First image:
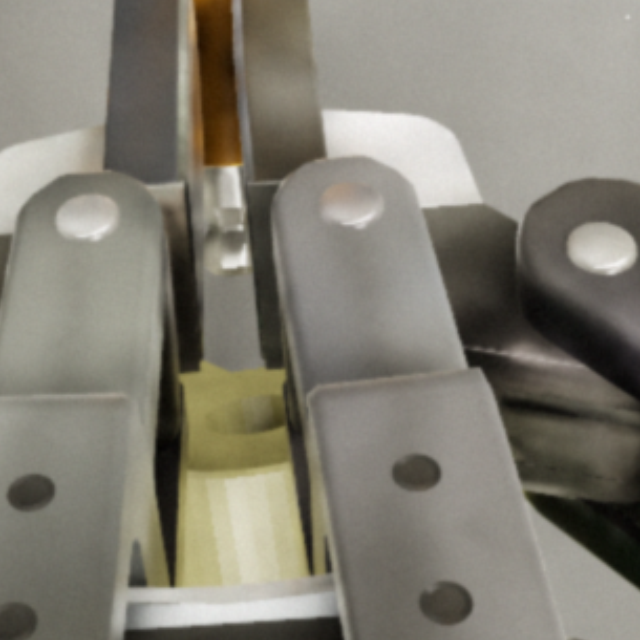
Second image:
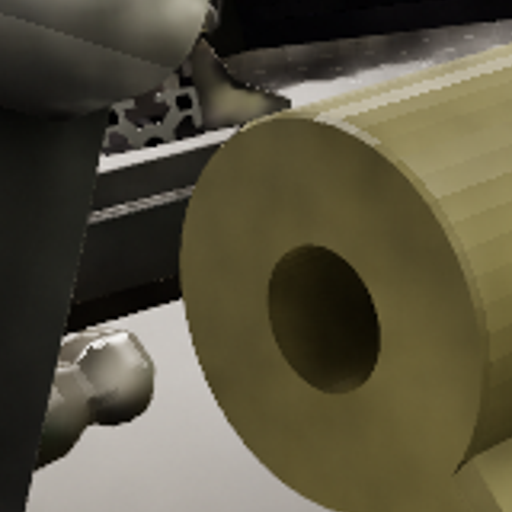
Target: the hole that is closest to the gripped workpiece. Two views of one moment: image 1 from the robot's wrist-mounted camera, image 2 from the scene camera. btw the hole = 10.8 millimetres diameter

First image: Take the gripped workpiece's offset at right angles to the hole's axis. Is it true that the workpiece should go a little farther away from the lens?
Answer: Yes
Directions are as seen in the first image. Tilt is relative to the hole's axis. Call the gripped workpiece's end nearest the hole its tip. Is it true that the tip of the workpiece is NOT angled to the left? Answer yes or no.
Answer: no
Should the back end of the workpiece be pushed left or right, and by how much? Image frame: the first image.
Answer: Left, 5°
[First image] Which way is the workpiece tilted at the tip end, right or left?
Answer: Left
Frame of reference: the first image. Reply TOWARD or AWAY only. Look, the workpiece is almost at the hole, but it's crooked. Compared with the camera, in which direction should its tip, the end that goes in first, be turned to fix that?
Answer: AWAY
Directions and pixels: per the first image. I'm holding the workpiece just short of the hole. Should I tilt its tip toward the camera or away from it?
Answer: Away from the camera.
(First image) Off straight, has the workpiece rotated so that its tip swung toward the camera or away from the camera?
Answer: Toward the camera
